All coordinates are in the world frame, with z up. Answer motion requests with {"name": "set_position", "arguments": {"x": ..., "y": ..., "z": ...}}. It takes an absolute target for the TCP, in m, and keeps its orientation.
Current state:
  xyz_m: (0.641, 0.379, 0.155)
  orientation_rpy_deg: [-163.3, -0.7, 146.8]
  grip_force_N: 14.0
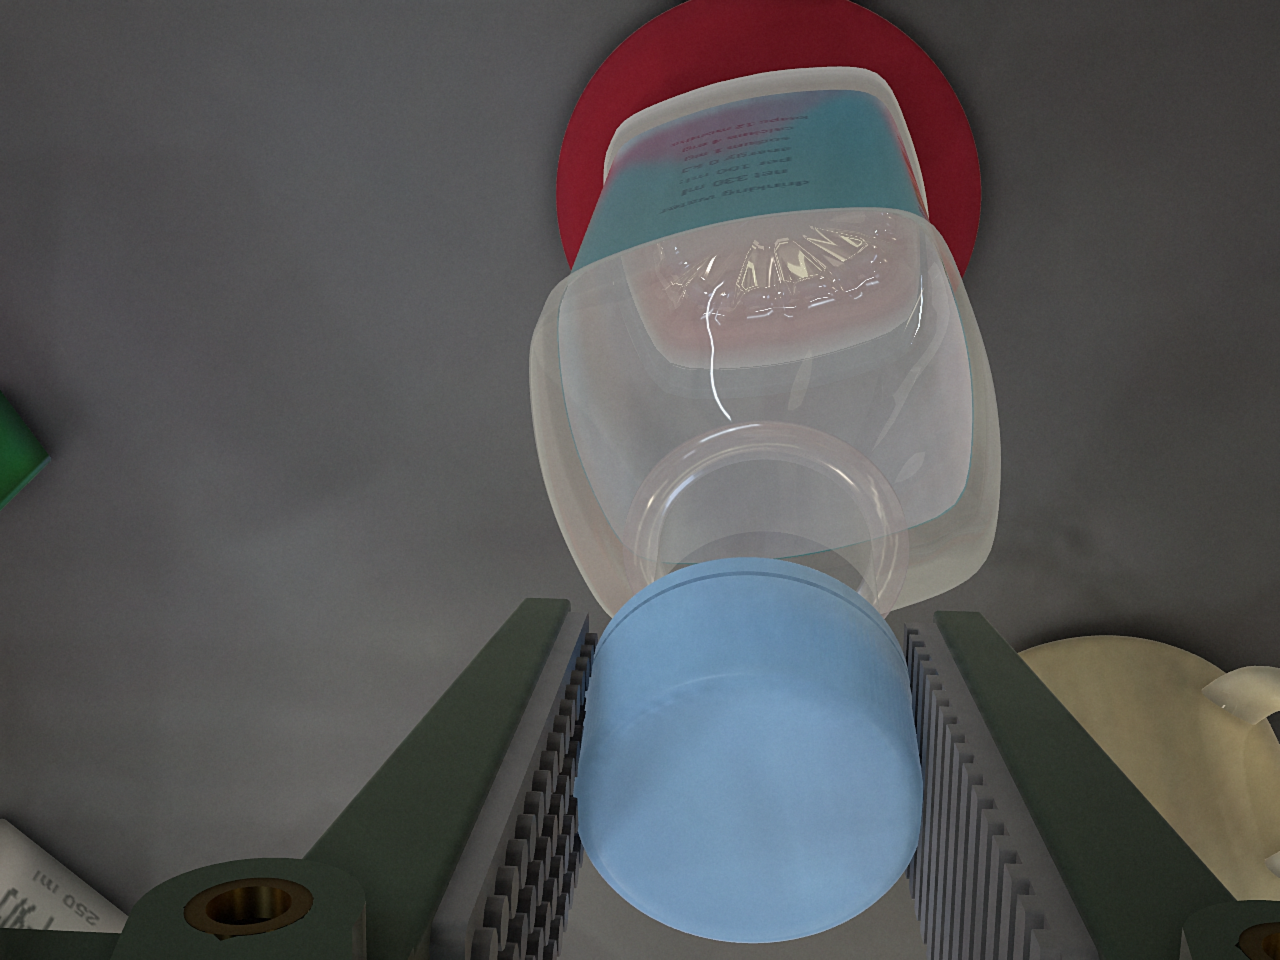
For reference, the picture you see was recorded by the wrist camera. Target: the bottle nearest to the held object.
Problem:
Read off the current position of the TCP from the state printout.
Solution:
(0.641, 0.379, 0.155)
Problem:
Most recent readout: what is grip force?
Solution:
14.0 N
